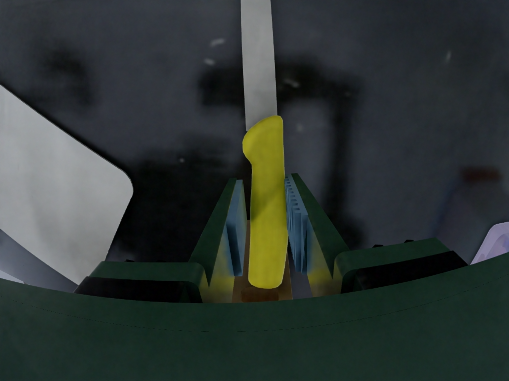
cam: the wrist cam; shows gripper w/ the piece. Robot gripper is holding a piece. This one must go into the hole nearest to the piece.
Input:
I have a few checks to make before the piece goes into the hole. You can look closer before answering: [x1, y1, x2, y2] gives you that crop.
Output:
[200, 160, 370, 330]
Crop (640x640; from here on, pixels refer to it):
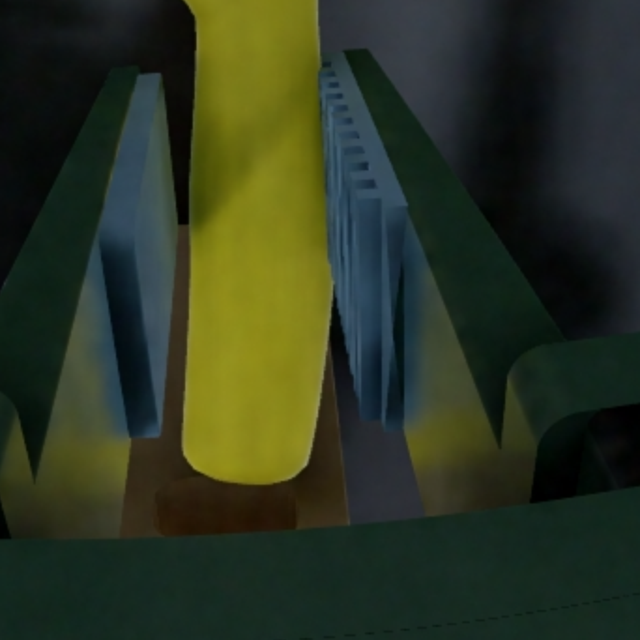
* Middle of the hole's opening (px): (224, 510)
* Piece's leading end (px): (251, 476)
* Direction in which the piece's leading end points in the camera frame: [0.01, 0.94, 0.34]
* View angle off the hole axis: 35.0°
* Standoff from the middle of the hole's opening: 8.5 mm

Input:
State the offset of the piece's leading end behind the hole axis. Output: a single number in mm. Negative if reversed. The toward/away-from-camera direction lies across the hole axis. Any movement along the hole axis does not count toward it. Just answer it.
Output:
0.4

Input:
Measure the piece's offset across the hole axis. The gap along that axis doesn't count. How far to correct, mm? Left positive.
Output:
4.4 mm

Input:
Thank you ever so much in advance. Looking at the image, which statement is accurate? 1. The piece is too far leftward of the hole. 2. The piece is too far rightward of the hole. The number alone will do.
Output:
2

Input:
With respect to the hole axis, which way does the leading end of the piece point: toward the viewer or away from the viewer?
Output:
Toward

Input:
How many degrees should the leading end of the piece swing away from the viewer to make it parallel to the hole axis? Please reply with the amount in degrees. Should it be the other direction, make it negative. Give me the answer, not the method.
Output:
11.7

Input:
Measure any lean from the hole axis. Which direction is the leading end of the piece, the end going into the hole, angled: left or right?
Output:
left

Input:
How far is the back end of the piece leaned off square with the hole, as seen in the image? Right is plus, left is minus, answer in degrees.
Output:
1.8°
